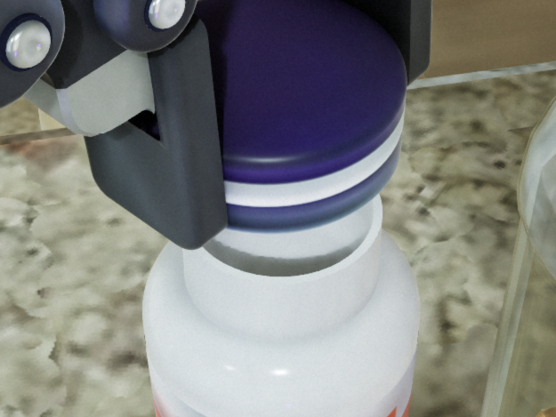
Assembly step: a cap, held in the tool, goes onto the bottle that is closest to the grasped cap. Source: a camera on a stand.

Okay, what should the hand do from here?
Move the cap 1.6 mm to the right and 4.7 mm away from the viewer. Then guide it straight on.
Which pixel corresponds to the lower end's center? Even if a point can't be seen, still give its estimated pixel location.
[270, 141]
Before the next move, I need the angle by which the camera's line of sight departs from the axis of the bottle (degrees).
45
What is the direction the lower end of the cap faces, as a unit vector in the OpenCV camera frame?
[-0.02, 0.67, 0.74]
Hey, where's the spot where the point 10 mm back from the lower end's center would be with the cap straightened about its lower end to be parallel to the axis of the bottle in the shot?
[269, 89]
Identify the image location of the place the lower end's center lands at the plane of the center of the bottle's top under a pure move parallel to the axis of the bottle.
[272, 228]
